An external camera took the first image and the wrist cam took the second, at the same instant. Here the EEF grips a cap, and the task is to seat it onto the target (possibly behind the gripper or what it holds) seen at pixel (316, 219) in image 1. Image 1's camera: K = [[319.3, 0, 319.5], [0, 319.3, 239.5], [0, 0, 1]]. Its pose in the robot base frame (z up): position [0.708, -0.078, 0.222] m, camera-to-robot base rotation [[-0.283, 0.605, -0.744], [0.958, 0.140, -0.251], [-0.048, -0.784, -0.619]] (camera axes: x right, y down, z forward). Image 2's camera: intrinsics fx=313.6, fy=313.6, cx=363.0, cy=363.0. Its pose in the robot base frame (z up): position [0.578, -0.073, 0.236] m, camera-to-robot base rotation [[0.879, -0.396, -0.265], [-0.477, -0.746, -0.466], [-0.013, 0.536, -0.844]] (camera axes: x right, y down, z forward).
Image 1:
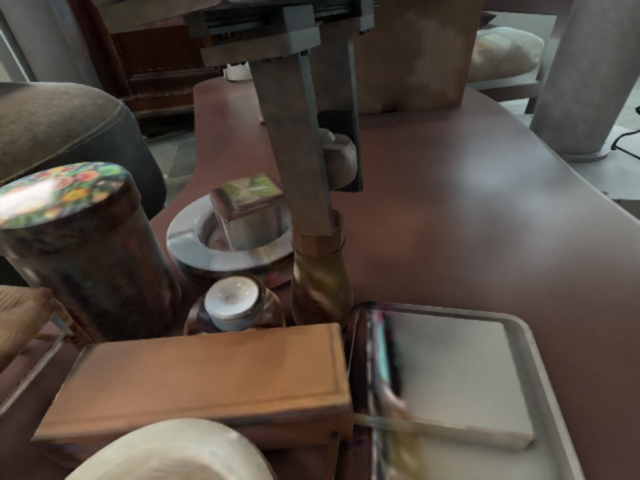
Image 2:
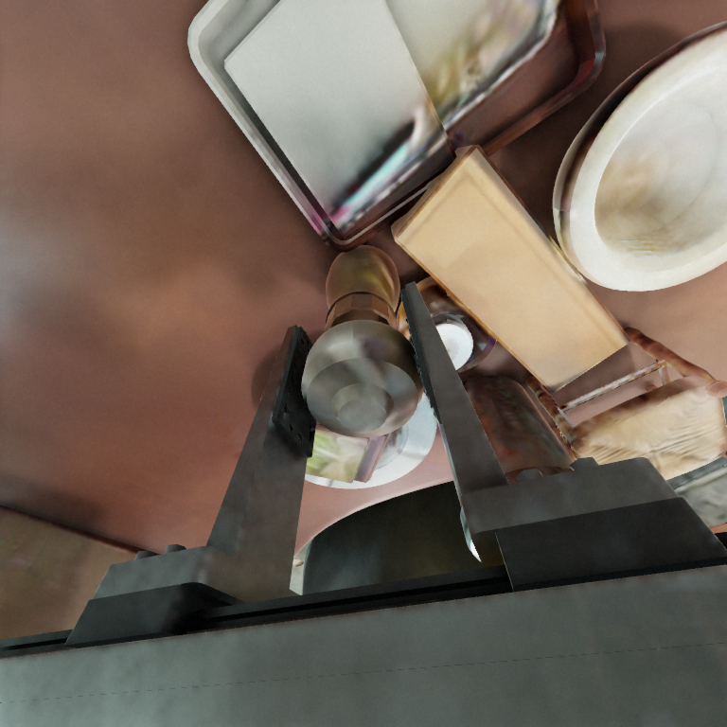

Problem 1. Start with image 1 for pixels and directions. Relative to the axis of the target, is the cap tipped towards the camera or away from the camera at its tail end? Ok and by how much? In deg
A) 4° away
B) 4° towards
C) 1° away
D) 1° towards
A
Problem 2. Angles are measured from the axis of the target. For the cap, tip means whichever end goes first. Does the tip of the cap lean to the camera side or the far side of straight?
It leans to the camera side, by 4°.
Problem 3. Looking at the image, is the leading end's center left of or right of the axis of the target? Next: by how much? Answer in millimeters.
4 mm right
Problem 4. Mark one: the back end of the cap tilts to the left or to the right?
left
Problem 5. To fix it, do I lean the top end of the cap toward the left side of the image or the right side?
Right side
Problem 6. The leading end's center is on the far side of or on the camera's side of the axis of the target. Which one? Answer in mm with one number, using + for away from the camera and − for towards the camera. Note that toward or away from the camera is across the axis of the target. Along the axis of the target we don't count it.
-7
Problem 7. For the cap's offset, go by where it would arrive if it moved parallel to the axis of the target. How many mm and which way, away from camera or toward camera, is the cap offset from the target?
7 mm toward the camera.
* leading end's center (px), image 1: (321, 177)
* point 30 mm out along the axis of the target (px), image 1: (314, 179)
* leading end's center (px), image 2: (362, 365)
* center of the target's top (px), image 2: (360, 341)
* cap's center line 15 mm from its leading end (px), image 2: (362, 392)
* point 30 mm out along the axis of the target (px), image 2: (359, 375)
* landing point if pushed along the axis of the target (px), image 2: (363, 326)
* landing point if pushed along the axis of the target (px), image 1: (323, 225)
